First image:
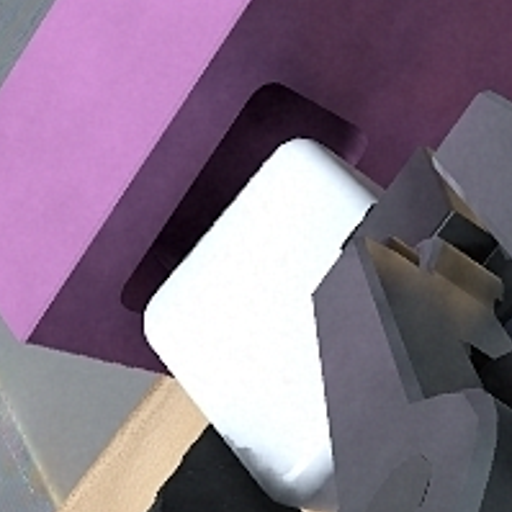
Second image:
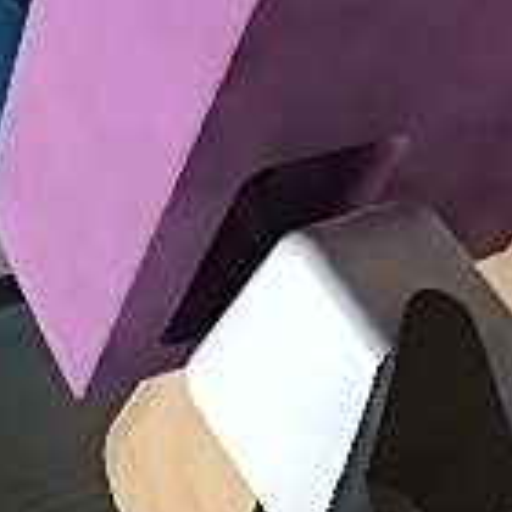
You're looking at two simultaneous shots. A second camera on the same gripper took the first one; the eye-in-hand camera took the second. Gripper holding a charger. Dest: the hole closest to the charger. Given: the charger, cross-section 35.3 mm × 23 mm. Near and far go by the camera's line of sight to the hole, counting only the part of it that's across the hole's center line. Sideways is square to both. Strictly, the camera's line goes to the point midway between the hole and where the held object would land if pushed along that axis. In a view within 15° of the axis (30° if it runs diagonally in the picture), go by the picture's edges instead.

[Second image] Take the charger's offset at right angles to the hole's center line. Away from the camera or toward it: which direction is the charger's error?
Away from the camera.
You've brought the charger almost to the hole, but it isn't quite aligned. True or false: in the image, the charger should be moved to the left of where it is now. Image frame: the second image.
False
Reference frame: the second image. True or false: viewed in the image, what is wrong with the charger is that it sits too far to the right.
False
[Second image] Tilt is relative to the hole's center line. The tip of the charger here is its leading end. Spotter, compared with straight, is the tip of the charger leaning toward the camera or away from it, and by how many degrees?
Toward the camera, 4°
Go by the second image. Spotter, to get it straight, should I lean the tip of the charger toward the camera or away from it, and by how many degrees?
Away from the camera, 4°
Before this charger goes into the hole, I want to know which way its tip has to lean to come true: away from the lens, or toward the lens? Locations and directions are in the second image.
Away from the lens
